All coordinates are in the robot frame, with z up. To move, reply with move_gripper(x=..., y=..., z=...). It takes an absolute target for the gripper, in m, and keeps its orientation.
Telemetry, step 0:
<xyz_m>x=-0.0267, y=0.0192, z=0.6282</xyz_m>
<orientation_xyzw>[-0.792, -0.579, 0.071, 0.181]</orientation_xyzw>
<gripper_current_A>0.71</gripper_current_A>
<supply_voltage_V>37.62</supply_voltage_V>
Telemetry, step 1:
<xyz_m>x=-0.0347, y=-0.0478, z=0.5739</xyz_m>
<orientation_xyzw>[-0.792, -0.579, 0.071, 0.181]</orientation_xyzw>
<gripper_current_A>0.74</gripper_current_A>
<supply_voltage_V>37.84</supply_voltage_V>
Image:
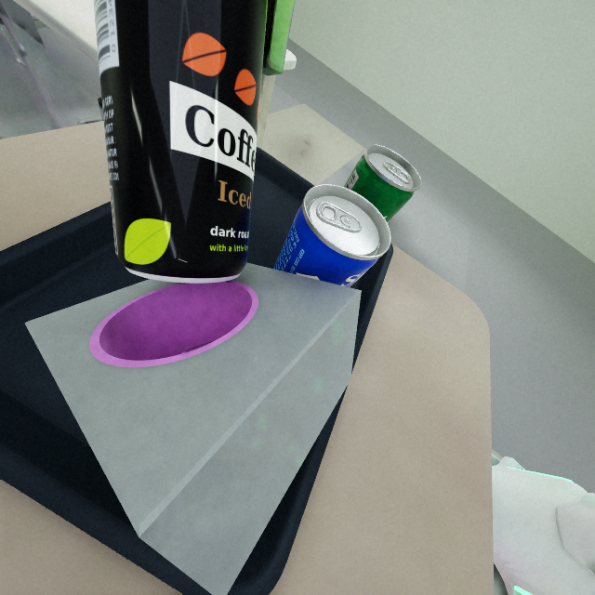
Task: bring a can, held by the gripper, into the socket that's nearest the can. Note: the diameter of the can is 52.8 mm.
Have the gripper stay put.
move_gripper(x=-0.0347, y=-0.0478, z=0.5739)
